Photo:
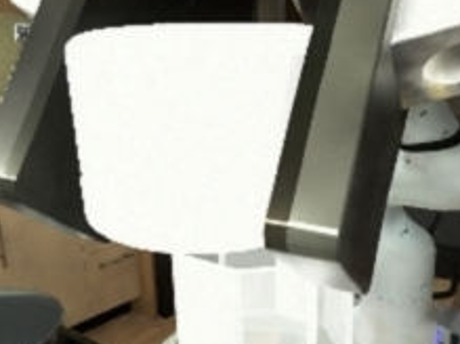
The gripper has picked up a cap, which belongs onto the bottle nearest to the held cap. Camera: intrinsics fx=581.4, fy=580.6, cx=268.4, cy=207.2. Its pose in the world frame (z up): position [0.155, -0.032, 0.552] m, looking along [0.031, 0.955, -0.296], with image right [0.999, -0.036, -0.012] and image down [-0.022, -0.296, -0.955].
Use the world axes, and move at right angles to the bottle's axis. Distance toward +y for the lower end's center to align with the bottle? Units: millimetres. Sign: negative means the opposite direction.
+4.0
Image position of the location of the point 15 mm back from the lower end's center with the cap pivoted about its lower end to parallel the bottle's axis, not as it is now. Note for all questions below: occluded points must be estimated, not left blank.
(207, 88)
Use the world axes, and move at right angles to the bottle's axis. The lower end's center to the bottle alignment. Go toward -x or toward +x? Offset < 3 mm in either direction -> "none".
+x
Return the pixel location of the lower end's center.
(212, 204)
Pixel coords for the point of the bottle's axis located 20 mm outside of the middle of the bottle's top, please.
(257, 92)
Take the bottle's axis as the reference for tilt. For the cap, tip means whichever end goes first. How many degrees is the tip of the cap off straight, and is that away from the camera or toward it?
7°, away from the camera
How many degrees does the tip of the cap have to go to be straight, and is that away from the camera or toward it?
7°, toward the camera
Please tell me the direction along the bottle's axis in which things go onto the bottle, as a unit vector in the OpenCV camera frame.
[0.01, 0.96, 0.30]
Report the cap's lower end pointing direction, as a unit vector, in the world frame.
[0.02, 0.12, -0.99]
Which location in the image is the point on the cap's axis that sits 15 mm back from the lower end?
(203, 90)
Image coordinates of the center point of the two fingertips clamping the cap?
(167, 246)
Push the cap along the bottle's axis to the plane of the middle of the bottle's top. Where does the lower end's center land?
(213, 247)
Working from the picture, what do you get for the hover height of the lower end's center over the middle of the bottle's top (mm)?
6.1
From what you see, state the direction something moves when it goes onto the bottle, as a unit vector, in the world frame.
[0.00, 0.00, -1.00]
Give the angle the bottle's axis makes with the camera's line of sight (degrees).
70
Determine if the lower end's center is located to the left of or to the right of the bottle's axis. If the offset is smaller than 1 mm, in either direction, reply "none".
left
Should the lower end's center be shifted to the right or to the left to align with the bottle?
right
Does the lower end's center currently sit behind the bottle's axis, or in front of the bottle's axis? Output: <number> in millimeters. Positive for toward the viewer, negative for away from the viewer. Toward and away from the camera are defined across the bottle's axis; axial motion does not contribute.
+3.8
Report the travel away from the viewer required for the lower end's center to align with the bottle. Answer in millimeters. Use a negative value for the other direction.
+3.8
